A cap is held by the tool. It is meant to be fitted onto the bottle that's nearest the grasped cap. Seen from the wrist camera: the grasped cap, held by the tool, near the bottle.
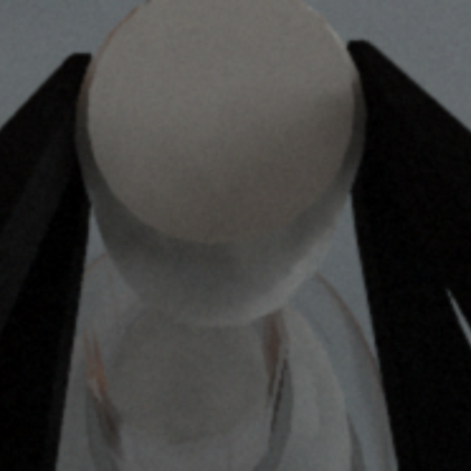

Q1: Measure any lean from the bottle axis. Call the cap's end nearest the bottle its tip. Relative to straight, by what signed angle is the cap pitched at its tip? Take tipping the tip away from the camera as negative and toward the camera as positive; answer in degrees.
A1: -9.9°
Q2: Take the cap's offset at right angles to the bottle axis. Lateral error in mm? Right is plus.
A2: 5.5 mm
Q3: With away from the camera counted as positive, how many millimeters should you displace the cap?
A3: -11.3 mm
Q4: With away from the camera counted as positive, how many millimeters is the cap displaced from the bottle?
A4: 11.3 mm
